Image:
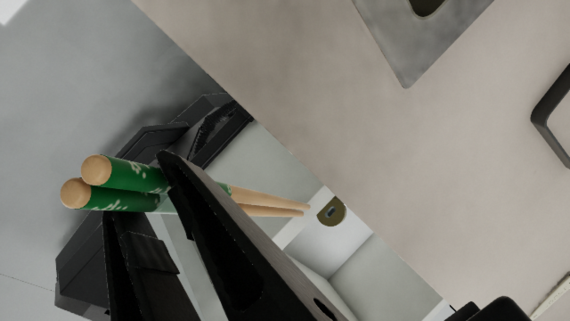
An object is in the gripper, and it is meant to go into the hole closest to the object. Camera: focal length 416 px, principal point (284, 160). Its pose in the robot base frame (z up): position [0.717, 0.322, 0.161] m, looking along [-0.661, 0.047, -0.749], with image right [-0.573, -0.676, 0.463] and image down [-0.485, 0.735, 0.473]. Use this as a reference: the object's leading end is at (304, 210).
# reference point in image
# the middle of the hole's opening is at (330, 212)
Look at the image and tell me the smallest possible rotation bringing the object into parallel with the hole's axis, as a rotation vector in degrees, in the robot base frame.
[1, -3, -1]
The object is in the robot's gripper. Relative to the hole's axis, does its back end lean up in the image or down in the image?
up
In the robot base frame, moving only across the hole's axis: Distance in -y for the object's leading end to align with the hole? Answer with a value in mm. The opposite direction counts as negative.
4.6
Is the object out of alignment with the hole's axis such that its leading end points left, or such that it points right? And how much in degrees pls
right, 3 deg
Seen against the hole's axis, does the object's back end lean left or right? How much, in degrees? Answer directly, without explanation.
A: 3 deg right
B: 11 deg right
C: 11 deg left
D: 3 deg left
D
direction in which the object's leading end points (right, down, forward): [0.25, 0.14, 0.96]
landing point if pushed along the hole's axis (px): (322, 210)
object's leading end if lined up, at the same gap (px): (315, 212)
